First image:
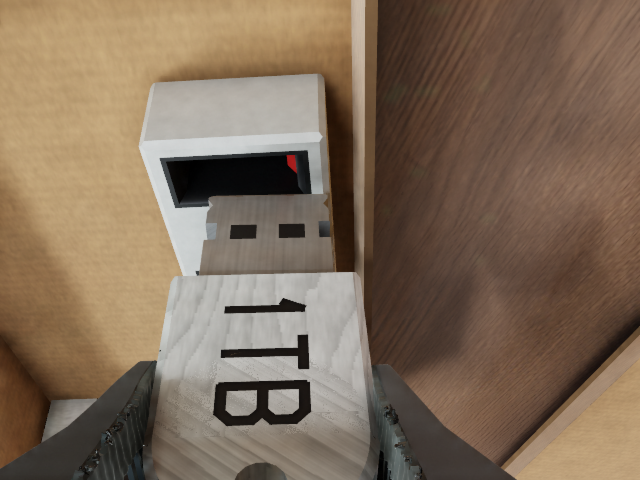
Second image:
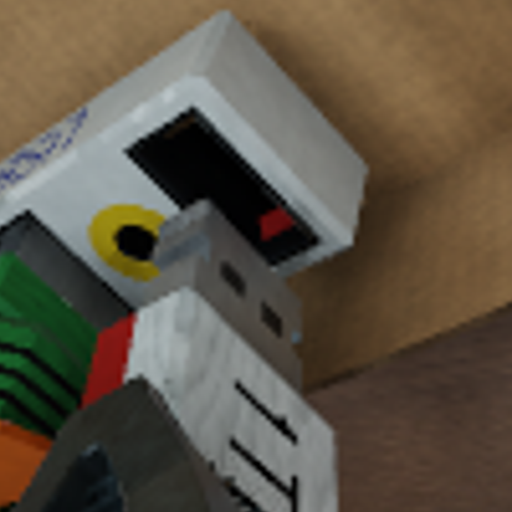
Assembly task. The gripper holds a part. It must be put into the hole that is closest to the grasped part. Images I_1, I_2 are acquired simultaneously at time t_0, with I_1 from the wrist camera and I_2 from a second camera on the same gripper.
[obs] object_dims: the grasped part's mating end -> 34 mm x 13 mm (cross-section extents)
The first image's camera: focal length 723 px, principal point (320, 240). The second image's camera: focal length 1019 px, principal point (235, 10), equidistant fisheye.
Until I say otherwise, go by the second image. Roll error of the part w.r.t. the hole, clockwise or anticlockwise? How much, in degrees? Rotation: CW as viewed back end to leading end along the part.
clockwise, 4 deg
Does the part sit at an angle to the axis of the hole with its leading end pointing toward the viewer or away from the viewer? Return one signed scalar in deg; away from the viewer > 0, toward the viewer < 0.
8
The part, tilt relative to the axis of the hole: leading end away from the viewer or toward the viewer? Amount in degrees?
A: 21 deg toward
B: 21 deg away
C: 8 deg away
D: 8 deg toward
C
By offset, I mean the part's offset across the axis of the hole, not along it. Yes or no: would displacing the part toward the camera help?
Yes
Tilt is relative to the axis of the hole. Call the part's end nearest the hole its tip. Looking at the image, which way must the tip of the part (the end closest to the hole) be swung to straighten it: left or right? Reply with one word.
right
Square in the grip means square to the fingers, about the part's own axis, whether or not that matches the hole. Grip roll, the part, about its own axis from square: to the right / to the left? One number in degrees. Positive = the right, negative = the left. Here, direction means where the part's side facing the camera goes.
0
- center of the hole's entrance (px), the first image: (238, 180)
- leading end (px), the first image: (269, 209)
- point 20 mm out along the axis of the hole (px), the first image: (234, 231)
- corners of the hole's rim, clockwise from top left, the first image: (167, 162), (301, 155), (305, 197), (180, 203)
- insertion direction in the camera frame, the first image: [-0.02, -0.78, 0.63]
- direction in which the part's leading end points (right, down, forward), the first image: [-0.04, -0.64, 0.77]
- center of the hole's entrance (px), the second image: (223, 196)
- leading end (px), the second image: (231, 259)
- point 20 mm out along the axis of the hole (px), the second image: (200, 258)
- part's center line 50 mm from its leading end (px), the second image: (215, 430)
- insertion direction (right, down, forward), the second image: [0.22, -0.48, 0.85]
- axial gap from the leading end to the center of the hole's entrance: 9.9 mm
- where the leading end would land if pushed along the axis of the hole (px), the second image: (241, 229)
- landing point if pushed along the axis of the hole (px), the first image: (270, 185)
